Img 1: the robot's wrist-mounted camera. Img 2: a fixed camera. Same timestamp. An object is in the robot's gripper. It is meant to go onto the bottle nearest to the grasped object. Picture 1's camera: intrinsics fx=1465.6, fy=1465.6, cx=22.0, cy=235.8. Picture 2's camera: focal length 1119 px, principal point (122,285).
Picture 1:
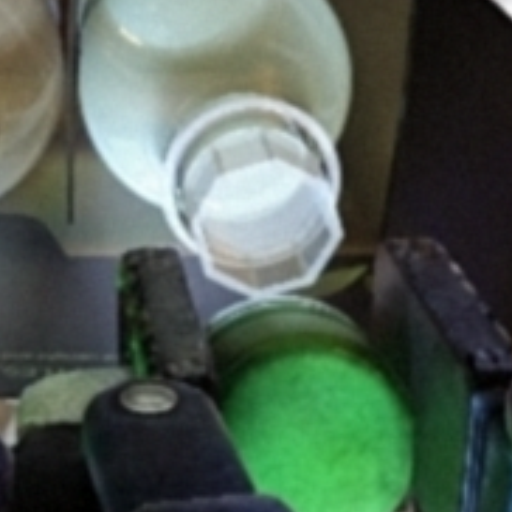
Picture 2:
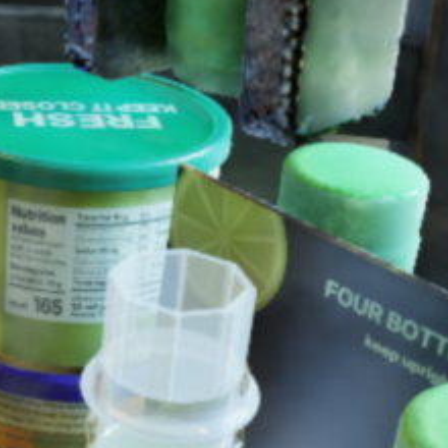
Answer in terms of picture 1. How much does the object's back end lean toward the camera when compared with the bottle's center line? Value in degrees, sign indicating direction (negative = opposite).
+11
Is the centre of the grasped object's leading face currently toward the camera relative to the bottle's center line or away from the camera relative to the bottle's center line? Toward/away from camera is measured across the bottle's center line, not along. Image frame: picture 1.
away
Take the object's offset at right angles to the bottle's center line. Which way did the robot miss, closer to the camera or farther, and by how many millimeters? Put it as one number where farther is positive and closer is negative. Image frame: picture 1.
+8 mm
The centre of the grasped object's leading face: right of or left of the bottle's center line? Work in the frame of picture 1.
left
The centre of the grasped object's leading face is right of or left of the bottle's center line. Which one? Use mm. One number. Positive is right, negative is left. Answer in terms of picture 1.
-5
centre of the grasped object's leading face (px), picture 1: (277,401)
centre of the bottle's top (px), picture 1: (266,229)
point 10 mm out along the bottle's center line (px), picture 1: (276,259)
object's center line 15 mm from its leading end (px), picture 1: (301,441)
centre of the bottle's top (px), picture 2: (181,281)
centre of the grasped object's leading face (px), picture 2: (267,53)
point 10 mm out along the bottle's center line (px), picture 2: (189,216)
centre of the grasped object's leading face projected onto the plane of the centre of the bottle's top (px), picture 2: (237,270)
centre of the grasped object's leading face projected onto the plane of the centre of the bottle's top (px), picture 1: (244,289)
